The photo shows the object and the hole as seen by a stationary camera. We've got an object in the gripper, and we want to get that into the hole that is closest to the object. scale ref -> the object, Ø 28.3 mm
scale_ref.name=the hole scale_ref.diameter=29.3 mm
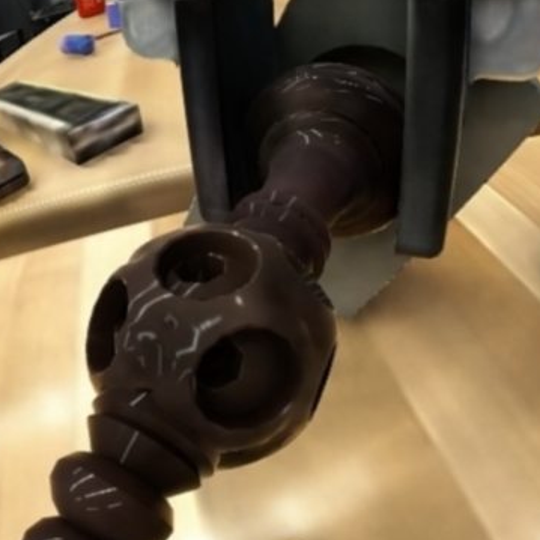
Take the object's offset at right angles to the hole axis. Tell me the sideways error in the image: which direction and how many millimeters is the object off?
Left, 2.9 mm
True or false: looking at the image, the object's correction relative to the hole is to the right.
True
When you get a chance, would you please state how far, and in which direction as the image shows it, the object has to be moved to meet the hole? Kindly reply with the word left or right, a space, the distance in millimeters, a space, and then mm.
right 2.9 mm
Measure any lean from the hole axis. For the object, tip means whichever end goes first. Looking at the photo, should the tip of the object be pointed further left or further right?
It should be pointed further left.
